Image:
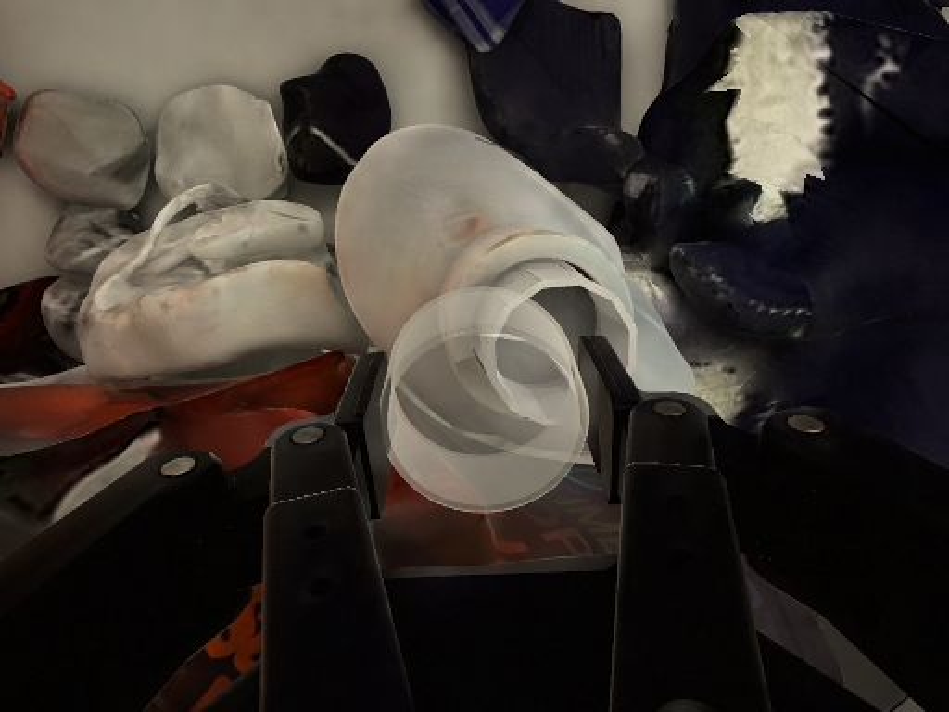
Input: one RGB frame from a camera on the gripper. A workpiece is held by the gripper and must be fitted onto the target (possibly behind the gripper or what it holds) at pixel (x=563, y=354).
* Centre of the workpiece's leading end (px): (481,377)
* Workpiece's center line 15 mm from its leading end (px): (483,404)
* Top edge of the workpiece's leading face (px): (482,286)
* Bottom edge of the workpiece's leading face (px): (481,458)
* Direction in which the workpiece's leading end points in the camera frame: [-0.02, -0.37, 0.93]
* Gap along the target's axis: 5.4 mm
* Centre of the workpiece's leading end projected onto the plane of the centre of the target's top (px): (479,370)
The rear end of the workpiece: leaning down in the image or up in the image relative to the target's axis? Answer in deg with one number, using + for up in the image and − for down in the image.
-5
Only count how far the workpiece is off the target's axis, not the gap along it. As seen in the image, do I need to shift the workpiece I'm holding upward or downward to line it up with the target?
upward
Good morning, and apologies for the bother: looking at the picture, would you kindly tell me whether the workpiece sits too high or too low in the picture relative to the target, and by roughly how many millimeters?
Too low, by 3.7 mm
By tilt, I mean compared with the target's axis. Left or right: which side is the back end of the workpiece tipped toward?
Left
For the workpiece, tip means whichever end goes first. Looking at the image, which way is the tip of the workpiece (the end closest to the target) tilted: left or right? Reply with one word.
right
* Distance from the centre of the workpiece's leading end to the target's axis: 22.1 mm
